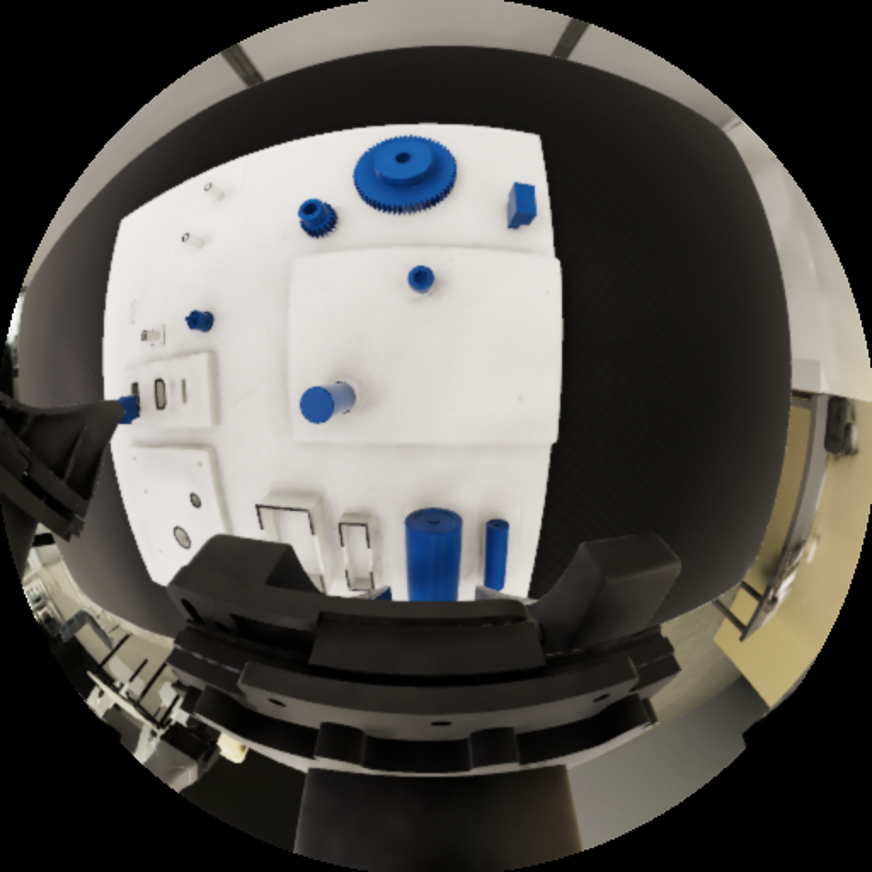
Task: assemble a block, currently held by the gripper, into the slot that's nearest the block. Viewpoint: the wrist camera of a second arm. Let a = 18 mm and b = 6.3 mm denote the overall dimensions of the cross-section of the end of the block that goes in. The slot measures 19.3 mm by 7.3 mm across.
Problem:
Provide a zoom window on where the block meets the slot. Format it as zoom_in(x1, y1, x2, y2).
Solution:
zoom_in(30, 310, 210, 490)
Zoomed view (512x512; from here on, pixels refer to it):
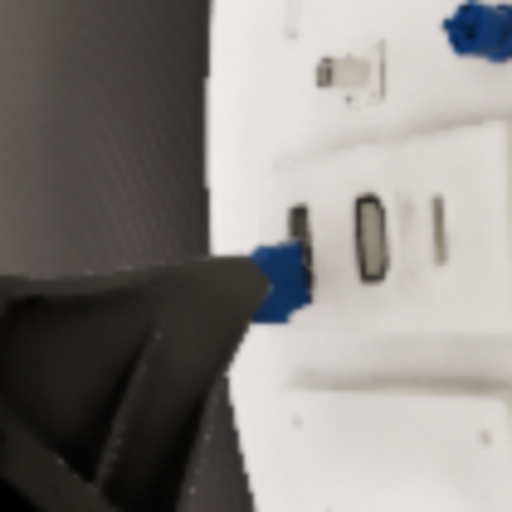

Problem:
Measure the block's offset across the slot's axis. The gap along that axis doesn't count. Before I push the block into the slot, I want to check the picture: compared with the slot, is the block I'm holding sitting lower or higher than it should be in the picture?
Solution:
lower

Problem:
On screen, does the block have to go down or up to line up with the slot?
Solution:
Up

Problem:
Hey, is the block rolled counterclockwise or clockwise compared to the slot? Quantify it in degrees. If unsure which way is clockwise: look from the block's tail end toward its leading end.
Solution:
Unclear from this view: somewhere between 24.0 degrees clockwise and 11.0 degrees counterclockwise. I'd look again from closer, or from another side.

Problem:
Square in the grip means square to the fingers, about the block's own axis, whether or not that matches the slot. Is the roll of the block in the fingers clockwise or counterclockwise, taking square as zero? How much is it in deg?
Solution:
Hard to tell from this view: somewhere between 12.0 degrees clockwise and 22.0 degrees counterclockwise. A closer look or another angle would help.

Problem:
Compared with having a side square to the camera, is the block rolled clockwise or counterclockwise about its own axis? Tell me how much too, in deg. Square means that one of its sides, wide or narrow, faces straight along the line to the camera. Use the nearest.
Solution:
Hard to tell from this view: somewhere between 34.0 degrees clockwise and 0.0 degrees. I'd look again from closer, or from another side.

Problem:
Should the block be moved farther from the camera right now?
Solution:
Yes

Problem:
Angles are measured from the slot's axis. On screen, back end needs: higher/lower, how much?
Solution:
Higher, 10.5°

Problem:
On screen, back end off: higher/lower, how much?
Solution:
Lower, 10.5°
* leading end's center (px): x=301, y=270
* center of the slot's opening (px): x=300, y=248
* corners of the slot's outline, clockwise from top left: x=291, y=215, x=304, y=213, x=309, y=281, x=297, y=282
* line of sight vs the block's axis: 57.6 degrees
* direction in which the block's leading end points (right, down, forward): [0.00, -0.39, 0.92]
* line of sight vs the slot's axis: 55.7 degrees
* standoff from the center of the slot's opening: 7 mm
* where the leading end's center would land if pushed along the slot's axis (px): x=321, y=266
